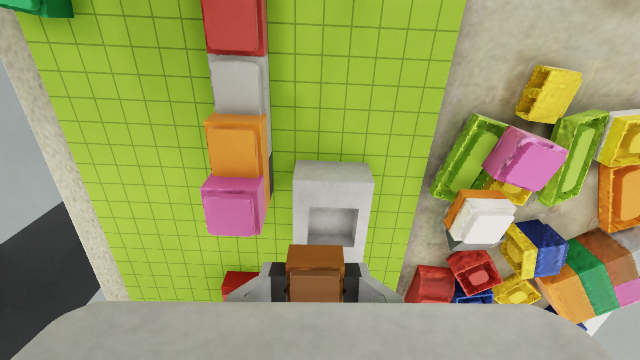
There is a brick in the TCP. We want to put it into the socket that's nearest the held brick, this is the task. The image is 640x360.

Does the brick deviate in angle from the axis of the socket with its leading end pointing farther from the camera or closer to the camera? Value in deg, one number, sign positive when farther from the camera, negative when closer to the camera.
5
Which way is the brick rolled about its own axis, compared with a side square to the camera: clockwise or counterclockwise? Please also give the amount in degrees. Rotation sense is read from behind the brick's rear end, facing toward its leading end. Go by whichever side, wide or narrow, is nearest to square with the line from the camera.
Counterclockwise, 1°
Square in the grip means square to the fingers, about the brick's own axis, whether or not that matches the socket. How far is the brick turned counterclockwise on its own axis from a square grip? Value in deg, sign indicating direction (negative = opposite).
0
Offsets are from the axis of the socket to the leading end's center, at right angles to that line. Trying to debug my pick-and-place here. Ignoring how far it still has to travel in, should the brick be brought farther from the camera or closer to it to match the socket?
Closer
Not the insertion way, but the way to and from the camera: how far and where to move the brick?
6.1 mm closer to the camera
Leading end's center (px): (315, 265)
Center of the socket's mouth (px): (331, 227)
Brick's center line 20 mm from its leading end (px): (314, 290)
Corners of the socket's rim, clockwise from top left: (308, 206), (359, 208), (353, 247), (306, 245)
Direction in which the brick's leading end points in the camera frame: [0.01, -0.41, 0.91]
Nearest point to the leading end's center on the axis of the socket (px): (333, 258)
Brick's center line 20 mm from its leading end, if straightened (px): (314, 292)
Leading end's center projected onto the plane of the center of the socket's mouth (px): (316, 234)
